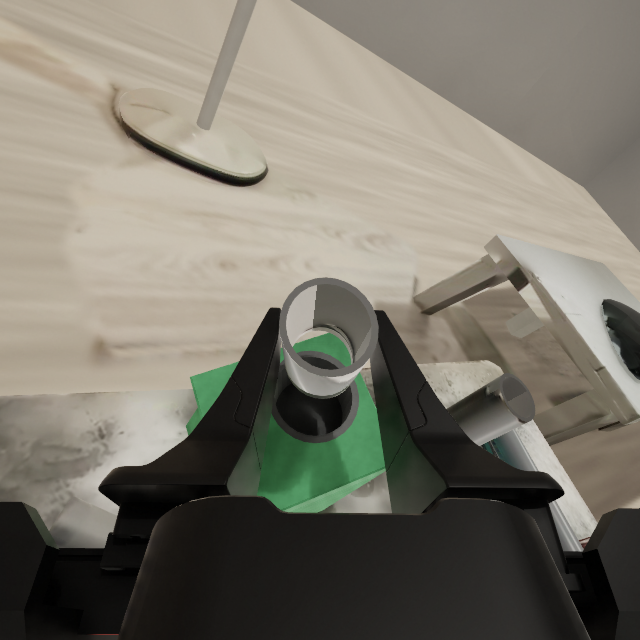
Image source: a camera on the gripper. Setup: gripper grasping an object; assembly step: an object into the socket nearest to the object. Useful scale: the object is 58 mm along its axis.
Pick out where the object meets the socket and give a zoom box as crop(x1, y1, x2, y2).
crop(200, 250, 480, 530)
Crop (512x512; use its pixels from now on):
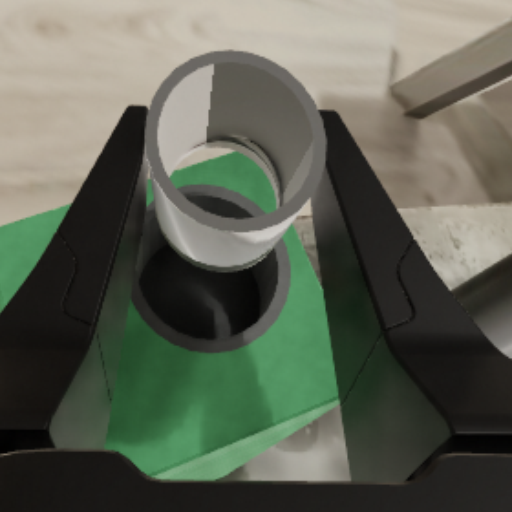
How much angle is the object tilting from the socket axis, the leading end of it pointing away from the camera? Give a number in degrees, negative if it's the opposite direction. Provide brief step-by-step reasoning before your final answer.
Leading end at [220, 203]
50 mm back along its center line: [232, 149]
If it were straight, that would be at [243, 110]
The difference has a component of 39.0 px toward the camera
At about 4.6 px/mm, that's 39.0 / 4.6 = 8.5 mm
Its rear end leans asin(8.5 / 50) = 10° that way, so its leading end points away from the camera
Answer: +10
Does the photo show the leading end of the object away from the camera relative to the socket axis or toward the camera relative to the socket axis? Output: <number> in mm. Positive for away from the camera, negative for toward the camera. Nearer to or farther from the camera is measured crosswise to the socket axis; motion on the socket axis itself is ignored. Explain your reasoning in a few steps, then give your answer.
Leading end at [220, 203], socket at [206, 264]
Gap along the axis ≈ 16.0 mm
Pushed straight in, it lands at [214, 225]
Its miss has a component of 39.7 px away from the camera
Scale that way ≈ 3.58 px/mm
Offset = 39.7 / 3.58 = 11.1 mm
Answer: +11.1
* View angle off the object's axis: 12 degrees
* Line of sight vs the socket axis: 17 degrees
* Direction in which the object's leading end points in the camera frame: [-0.05, 0.30, 0.95]
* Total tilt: 10 degrees
